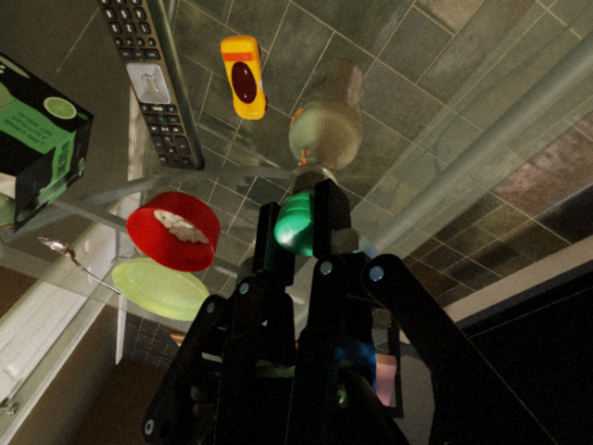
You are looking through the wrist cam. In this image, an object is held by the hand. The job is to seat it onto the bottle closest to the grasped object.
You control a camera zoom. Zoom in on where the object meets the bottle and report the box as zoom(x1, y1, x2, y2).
zoom(230, 160, 340, 270)
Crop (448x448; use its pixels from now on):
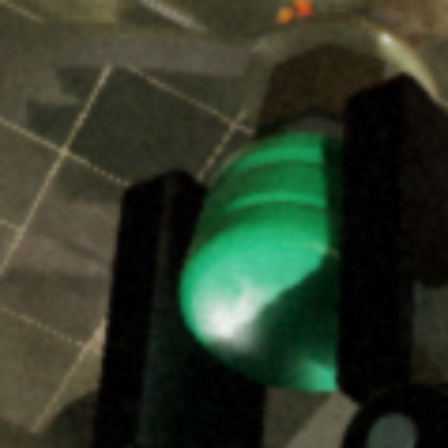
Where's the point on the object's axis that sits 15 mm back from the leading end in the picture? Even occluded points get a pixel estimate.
(293, 308)
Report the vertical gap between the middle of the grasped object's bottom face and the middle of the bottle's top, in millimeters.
9.7 mm
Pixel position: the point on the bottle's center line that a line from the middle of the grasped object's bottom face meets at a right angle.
(310, 226)
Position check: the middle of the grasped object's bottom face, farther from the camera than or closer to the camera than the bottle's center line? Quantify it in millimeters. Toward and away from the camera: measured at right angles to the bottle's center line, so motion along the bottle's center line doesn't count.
closer, 1.7 mm
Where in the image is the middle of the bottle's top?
(322, 174)
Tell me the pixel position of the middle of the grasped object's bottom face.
(315, 216)
